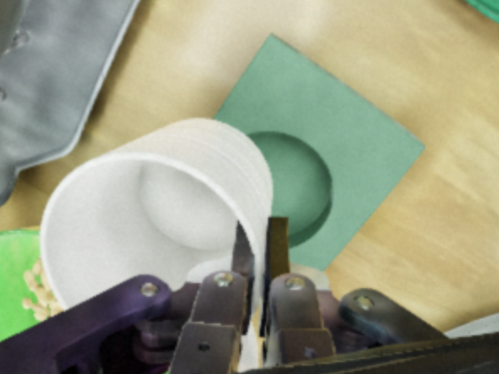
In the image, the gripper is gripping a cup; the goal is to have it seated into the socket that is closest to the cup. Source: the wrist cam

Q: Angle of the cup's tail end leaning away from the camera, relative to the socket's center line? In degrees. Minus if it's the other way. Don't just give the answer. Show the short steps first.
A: Leading end at (202, 187)
50 mm back along its center line: (173, 228)
If it were straight, that would be at (177, 235)
The difference has a component of 5.0 px nearer to the camera
At about 2.4 px/mm, that's 5.0 / 2.4 = 2.1 mm
Its tail end leans asin(2.1 / 50) = 2° that way, so its leading end points further from the camera
=> -2
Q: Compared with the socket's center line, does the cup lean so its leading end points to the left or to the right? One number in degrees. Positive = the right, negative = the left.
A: +3
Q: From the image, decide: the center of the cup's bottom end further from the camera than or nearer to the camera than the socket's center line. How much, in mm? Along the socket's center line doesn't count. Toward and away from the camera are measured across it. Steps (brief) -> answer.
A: Leading end at (202, 187), socket at (268, 193)
Gap along the axis ≈ 35.9 mm
Pushed straight in, it lands at (214, 163)
Its miss has a component of 12.6 px nearer to the camera
Scale that way ≈ 1.79 px/mm
Offset = 12.6 / 1.79 = 7.0 mm
=> Nearer, 7.0 mm
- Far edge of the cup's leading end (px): (184, 247)
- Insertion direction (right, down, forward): [0.13, -0.33, 0.93]
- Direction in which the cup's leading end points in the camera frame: [0.16, -0.28, 0.94]
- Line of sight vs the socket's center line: 22°
